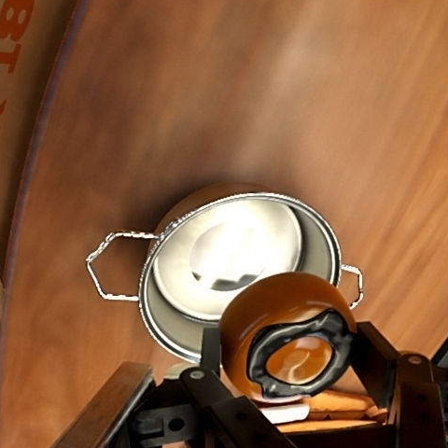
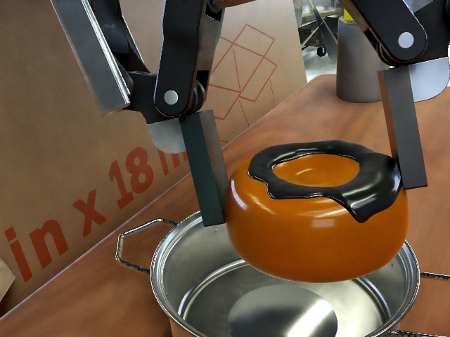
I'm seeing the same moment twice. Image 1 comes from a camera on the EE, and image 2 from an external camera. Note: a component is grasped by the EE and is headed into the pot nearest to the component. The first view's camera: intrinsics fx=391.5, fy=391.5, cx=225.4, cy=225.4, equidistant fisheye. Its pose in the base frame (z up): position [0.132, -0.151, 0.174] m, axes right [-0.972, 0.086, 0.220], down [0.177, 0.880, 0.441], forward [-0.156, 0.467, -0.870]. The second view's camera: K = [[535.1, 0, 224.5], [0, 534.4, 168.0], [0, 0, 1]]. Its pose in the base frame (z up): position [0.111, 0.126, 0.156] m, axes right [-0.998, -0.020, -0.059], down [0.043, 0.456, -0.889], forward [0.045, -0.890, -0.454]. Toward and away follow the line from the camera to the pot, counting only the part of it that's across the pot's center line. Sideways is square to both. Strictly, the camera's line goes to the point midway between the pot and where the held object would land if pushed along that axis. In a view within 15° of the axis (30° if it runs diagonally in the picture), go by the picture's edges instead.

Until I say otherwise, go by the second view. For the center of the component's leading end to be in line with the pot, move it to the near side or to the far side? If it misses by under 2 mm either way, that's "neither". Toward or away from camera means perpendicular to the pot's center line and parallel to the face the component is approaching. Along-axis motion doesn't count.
Far side
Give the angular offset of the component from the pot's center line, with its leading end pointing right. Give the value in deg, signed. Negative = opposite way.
+2.4
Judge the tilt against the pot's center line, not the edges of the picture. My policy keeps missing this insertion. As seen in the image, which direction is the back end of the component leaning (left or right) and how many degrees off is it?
Left, 2.4 degrees
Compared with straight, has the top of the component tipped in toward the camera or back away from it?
It has tipped 2.6 degrees back away from the camera.
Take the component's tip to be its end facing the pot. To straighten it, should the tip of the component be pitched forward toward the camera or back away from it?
The tip should be pitched back away from the camera.
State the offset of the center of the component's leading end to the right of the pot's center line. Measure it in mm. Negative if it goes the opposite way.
+12.2
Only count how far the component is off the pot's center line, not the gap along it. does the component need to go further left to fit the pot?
yes
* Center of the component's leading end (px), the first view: [279, 324]
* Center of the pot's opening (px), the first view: [245, 292]
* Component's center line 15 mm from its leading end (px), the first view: [289, 345]
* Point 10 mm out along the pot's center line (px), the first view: [251, 305]
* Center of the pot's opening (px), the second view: [281, 256]
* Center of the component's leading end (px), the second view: [315, 236]
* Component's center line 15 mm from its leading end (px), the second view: [314, 197]
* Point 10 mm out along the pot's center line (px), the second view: [280, 234]
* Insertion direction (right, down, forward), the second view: [0.06, 0.89, 0.45]
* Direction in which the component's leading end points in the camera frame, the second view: [0.09, 0.91, 0.41]
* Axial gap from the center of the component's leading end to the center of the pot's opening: 15.7 mm
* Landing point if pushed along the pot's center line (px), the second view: [314, 272]
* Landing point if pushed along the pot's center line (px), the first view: [269, 303]
